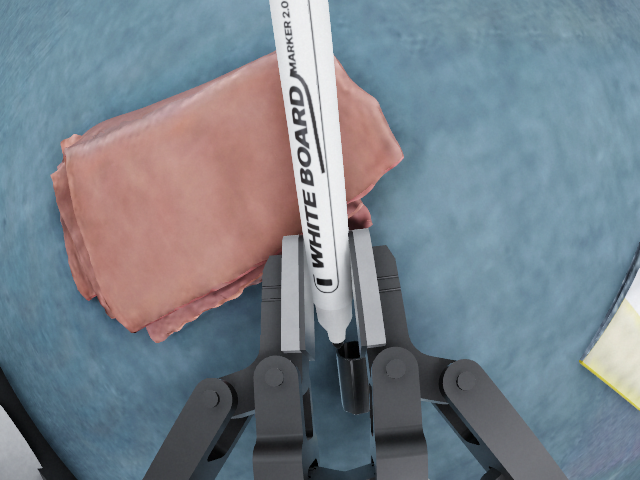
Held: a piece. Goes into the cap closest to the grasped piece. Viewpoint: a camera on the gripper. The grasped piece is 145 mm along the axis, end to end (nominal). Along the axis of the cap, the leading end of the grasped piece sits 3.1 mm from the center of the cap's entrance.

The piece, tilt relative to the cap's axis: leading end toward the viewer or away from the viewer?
away
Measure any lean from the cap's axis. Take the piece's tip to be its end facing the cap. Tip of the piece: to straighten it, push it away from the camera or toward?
Toward
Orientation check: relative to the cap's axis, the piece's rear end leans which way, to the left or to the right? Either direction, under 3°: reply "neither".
neither
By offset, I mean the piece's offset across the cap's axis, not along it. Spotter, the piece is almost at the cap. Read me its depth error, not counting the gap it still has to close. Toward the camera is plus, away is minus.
+1.9 mm
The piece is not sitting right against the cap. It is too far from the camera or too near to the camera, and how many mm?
Too near to the camera, by 1.9 mm.
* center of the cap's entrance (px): (353,349)
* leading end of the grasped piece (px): (338,347)
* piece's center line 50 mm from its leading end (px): (326,238)
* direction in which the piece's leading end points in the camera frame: [0.11, 0.88, 0.46]
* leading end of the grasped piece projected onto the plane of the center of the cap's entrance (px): (339,353)
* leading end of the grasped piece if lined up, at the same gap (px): (353,343)
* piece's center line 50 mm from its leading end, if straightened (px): (323,226)
